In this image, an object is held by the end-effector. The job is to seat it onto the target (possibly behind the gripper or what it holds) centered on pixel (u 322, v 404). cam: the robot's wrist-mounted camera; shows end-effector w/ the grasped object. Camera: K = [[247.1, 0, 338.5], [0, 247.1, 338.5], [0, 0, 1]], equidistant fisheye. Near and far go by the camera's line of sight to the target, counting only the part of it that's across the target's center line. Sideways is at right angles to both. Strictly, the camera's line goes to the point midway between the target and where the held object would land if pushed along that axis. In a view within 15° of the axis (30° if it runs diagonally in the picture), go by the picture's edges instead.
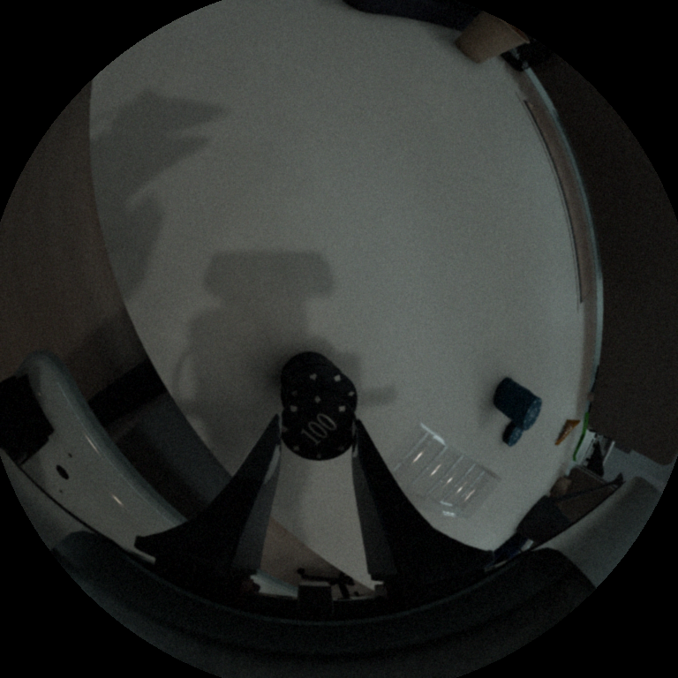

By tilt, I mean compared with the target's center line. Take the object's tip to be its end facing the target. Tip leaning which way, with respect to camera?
Away from the camera.
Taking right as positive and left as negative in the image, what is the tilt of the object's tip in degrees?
11.6°
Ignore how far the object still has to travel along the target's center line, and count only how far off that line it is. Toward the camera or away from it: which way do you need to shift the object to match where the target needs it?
Toward
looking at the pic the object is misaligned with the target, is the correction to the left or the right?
to the right
